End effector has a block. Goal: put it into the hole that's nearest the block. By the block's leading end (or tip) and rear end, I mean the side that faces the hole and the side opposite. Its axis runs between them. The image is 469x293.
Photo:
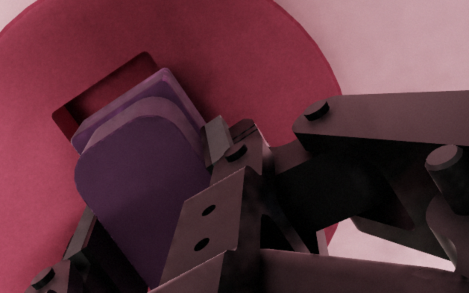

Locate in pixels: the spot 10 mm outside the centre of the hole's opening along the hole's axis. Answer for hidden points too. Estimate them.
(161, 178)

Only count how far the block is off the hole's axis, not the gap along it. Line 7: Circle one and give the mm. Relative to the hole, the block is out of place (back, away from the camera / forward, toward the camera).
Back, away from the camera, 3 mm

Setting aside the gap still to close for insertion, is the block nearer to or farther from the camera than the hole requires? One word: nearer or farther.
farther

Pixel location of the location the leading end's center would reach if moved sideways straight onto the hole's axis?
(160, 170)

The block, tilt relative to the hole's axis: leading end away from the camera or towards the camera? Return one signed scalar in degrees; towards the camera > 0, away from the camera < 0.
1

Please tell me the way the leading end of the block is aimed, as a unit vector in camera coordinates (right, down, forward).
[-0.06, -0.14, 0.99]

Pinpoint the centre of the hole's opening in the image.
(159, 167)

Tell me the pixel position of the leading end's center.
(181, 176)

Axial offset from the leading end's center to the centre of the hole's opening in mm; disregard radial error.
3 mm

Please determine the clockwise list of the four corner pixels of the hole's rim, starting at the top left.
(49, 114), (146, 49), (262, 216), (173, 279)

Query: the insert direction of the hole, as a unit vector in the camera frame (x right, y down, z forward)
[-0.14, -0.11, 0.98]

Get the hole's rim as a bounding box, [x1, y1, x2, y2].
[49, 49, 262, 279]

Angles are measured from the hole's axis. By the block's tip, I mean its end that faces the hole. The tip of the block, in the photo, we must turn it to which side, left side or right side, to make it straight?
left

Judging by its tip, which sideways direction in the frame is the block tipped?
Right

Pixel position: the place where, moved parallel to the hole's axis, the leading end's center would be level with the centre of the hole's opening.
(180, 173)
